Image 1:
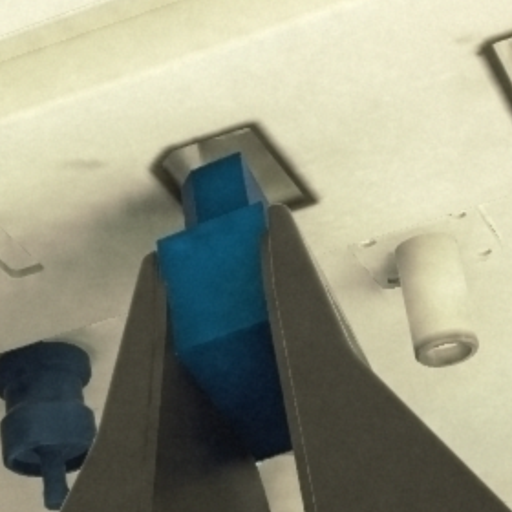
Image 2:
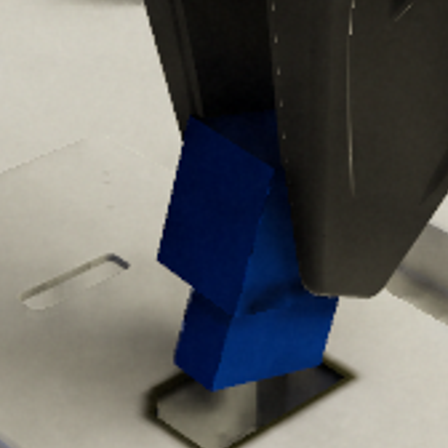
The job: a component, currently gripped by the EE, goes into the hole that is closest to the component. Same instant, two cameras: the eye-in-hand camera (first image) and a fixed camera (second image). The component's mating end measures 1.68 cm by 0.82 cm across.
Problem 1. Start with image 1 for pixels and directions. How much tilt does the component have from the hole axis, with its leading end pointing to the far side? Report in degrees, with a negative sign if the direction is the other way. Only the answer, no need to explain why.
15.4

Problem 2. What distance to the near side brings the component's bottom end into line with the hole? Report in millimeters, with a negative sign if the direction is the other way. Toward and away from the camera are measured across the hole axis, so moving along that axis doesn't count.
0
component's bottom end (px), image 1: (234, 210)
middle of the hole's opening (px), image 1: (231, 181)
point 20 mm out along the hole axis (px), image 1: (261, 340)
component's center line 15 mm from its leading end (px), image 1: (251, 311)
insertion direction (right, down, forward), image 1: [-0.13, -0.84, 0.53]
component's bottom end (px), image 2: (241, 360)
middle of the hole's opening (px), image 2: (243, 390)
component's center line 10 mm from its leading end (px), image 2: (265, 276)
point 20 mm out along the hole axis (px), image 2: (246, 228)
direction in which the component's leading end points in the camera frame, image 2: [-0.25, 0.82, 0.51]
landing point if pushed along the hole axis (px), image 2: (241, 388)
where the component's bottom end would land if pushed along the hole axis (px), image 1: (229, 182)

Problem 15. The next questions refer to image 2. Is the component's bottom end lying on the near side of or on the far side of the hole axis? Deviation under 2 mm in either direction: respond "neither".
neither
